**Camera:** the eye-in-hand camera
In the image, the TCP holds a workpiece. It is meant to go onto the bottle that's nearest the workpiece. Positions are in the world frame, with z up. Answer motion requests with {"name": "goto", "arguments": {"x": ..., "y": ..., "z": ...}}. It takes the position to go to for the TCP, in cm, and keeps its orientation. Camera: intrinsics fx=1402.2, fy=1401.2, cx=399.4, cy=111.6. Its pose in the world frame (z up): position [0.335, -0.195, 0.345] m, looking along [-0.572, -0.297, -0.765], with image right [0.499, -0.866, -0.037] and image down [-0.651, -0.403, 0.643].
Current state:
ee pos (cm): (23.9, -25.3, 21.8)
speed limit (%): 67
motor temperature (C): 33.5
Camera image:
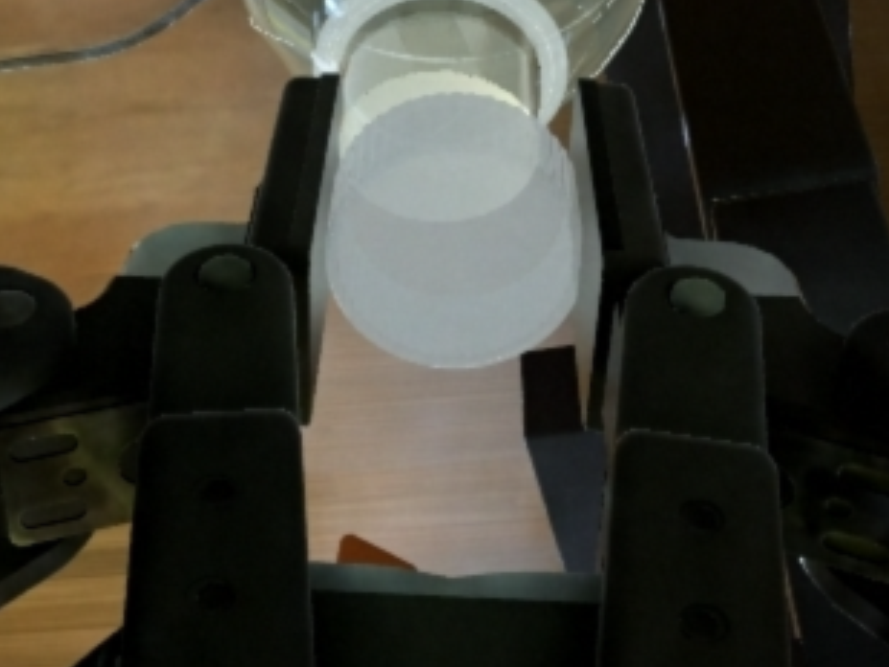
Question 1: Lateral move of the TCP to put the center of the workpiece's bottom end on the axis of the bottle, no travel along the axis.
{"name": "goto", "arguments": {"x": 24.2, "y": -24.9, "z": 21.8}}
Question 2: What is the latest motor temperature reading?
33.5 C
